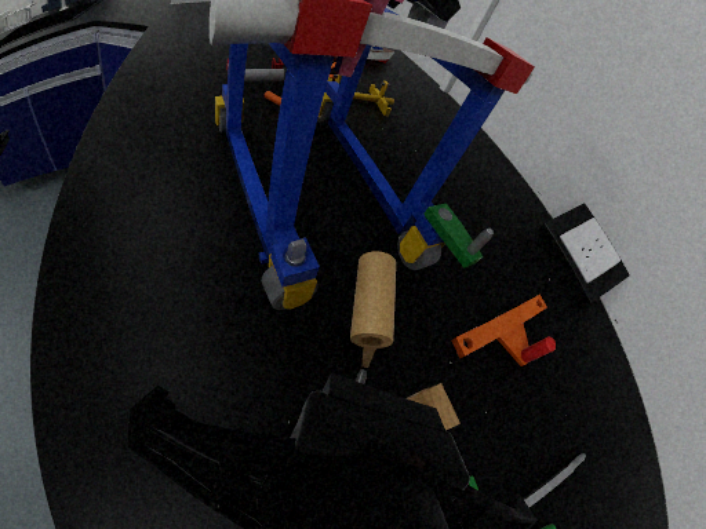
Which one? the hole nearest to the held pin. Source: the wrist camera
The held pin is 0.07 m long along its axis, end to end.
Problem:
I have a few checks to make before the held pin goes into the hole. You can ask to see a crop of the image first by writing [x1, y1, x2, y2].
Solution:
[320, 260, 460, 400]
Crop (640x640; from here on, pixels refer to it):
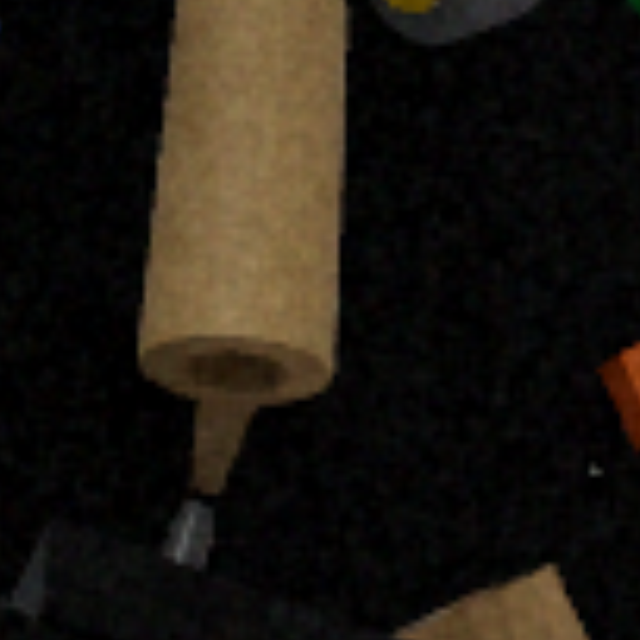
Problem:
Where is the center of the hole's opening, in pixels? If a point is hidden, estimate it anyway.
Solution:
(234, 371)
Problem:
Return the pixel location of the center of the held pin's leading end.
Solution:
(199, 505)
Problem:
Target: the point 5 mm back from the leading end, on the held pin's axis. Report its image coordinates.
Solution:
(188, 539)
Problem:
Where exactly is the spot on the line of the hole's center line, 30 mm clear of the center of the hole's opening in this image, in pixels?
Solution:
(216, 583)
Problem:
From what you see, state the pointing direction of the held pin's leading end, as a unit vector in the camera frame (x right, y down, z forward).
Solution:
[0.30, -0.76, 0.57]
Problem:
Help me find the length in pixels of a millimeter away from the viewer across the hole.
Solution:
2.5
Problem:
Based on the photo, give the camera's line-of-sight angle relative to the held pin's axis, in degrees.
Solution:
73°
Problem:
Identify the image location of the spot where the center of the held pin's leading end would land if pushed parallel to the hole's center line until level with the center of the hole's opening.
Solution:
(210, 384)
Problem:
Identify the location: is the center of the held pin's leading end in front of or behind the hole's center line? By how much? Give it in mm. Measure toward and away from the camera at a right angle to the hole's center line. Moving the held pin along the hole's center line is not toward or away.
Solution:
Unclear from this view: somewhere between 2.0 mm behind and 13.0 mm behind. I'd look again from closer, or from another side.
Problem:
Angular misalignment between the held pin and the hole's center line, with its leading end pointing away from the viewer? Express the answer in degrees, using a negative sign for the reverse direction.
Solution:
2
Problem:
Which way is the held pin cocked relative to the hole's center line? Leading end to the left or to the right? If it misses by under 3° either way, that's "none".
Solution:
Right
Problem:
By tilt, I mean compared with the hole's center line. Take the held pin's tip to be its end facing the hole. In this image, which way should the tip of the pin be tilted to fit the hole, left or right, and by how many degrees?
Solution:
Left, 12 degrees
